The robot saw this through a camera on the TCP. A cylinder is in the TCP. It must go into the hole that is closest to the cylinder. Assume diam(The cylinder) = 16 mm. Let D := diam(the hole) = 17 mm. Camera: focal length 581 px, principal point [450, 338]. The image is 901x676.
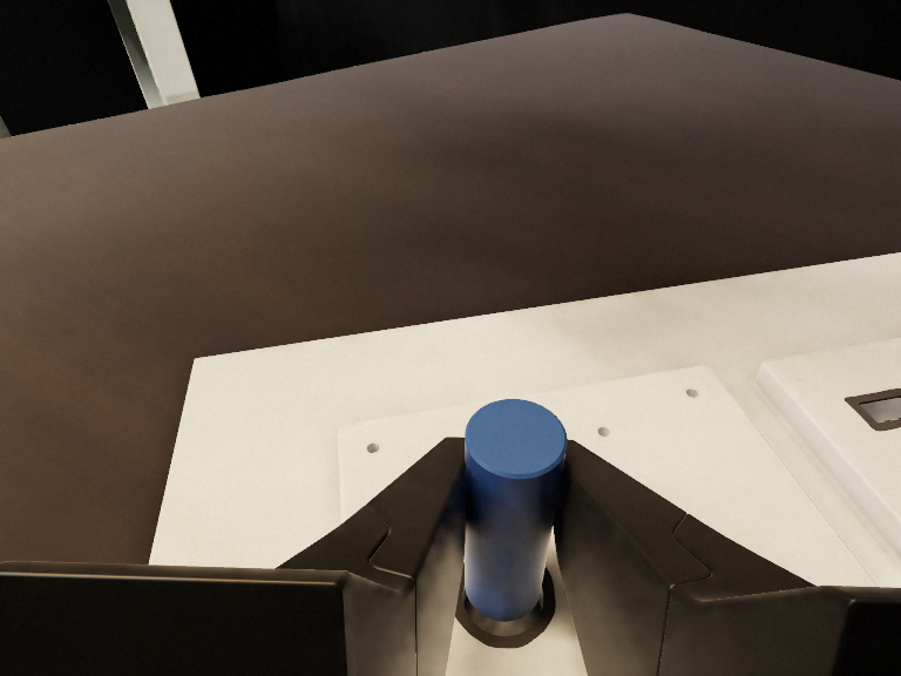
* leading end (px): [502, 583]
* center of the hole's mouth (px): [502, 594]
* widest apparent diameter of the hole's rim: 83 px
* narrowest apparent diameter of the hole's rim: 78 px
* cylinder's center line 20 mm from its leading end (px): [507, 533]
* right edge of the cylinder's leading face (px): [540, 587]
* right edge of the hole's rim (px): [544, 597]
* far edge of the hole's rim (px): [504, 555]
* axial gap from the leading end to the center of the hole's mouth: 1.1 mm
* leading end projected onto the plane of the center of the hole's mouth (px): [502, 586]
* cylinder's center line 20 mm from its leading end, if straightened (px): [504, 533]
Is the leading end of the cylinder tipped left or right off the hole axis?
left
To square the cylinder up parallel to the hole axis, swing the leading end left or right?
right
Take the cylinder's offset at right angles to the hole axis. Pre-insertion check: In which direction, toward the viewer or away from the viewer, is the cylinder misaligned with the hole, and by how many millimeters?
Away from the viewer, 1.6 mm
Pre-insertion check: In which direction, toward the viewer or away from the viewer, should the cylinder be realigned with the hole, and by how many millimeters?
Toward the viewer, 1.6 mm
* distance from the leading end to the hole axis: 1.6 mm
